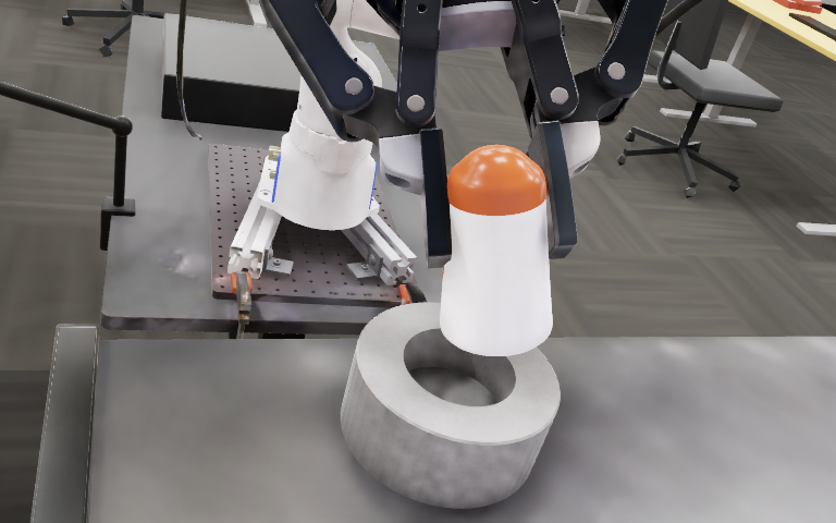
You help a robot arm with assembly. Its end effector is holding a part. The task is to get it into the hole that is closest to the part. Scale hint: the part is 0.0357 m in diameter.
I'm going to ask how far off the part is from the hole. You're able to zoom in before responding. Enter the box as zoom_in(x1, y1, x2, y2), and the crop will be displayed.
zoom_in(310, 50, 680, 420)
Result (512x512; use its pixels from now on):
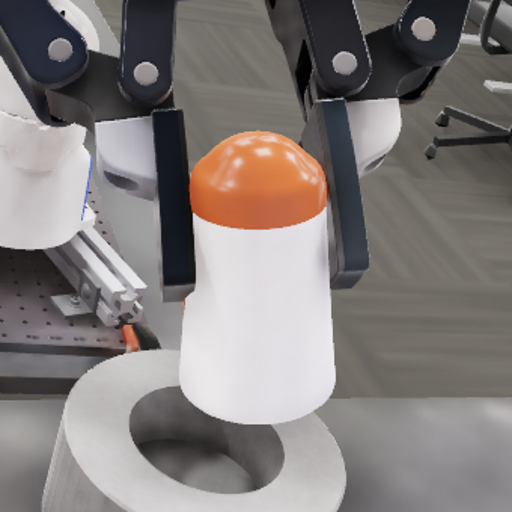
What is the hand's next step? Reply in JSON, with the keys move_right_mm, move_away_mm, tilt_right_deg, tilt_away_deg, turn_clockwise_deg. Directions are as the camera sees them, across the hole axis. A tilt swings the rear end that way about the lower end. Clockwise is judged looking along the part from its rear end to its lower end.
{"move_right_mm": -6.7, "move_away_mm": -12.1, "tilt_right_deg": 16, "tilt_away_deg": 0, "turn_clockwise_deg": 0}
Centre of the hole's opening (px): [207, 436]
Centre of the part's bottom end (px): [256, 383]
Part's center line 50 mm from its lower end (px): [257, 182]
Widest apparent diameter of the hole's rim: 161 px
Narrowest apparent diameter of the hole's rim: 99 px
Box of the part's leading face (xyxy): [180, 344, 334, 428]
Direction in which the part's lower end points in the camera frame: [0.04, 0.88, 0.47]
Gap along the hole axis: 10 mm
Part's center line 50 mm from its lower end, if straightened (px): [324, 196]
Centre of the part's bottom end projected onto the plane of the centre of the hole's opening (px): [244, 416]
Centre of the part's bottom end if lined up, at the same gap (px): [218, 402]
